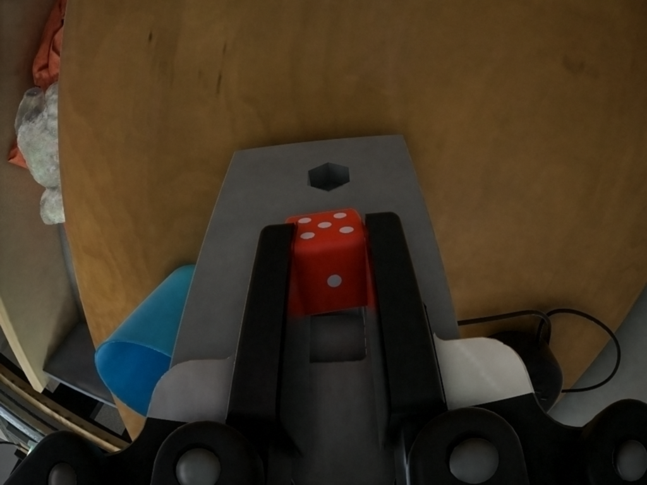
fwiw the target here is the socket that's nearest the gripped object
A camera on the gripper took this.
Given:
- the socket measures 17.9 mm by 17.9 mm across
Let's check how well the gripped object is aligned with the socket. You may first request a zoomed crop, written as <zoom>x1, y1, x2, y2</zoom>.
<zoom>230, 200, 430, 400</zoom>
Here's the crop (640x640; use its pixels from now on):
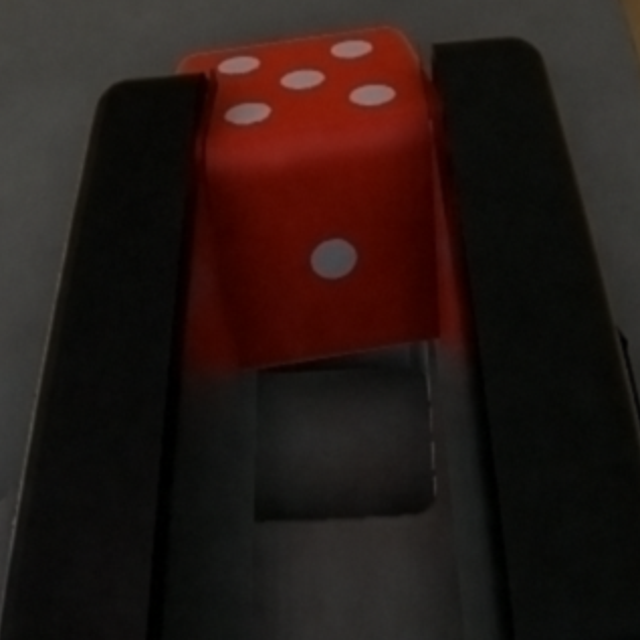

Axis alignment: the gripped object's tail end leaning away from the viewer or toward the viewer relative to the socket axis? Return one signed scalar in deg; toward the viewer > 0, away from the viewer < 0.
-21.0

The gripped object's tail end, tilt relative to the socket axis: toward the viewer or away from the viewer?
away

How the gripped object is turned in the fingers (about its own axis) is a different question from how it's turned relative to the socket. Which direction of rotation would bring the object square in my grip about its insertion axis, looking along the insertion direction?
Clockwise

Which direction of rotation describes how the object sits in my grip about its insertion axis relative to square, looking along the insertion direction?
Counterclockwise

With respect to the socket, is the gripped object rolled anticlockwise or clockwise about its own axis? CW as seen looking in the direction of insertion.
anticlockwise

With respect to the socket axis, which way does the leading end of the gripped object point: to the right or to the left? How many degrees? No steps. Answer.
3.7° left

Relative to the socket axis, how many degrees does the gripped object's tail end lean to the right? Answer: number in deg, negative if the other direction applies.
3.7

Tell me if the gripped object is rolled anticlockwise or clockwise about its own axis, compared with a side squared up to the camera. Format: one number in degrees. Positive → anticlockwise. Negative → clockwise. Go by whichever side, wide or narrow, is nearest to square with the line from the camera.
4.6

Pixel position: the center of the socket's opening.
x=316, y=413

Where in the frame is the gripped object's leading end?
x=326, y=293

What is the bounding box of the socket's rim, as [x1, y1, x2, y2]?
[197, 309, 437, 523]

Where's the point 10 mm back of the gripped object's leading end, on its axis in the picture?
x=311, y=158

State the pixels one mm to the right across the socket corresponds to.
12.8

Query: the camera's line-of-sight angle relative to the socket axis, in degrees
27.5

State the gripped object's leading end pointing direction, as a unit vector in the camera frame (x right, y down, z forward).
[0.10, 0.89, 0.45]

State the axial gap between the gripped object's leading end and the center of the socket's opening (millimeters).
16.5

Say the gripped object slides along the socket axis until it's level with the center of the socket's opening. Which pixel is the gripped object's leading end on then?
x=347, y=409

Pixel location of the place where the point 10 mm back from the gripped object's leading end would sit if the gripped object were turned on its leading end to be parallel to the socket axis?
x=309, y=199

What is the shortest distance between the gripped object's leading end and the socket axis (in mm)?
2.4
